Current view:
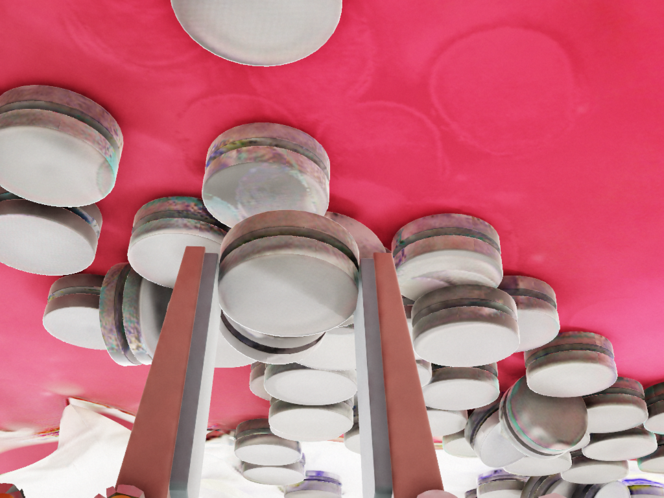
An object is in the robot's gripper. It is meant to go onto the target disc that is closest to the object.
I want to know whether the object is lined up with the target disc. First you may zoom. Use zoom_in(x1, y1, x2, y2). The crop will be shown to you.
zoom_in(140, 100, 490, 450)
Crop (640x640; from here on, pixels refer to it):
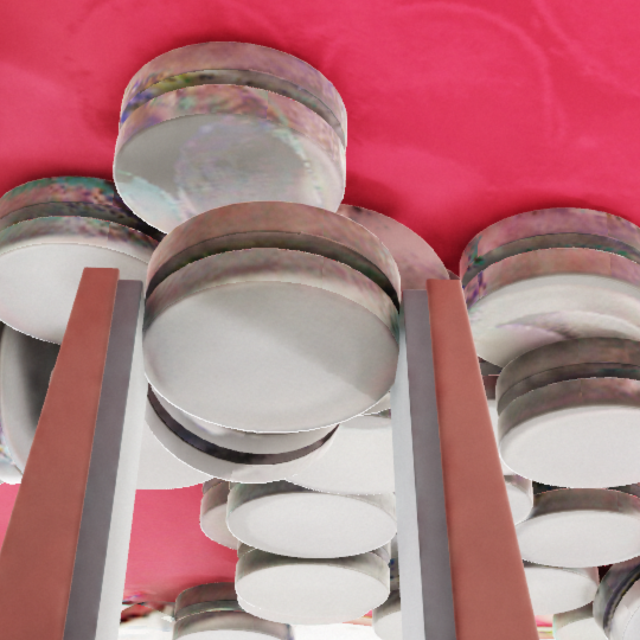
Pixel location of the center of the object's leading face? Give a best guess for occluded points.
(274, 282)
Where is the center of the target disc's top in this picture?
(229, 186)
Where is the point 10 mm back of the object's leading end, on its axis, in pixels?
(271, 344)
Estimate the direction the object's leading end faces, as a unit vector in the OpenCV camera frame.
[0.00, -0.78, 0.63]
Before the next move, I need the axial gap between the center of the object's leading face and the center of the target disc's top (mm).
20.4 mm
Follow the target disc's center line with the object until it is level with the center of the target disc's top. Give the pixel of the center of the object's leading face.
(282, 157)
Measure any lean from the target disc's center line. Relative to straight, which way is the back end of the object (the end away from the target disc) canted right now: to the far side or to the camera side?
Camera side
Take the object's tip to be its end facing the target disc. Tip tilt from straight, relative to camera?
7° away from the camera.
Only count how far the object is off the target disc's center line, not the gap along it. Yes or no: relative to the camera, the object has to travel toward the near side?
No
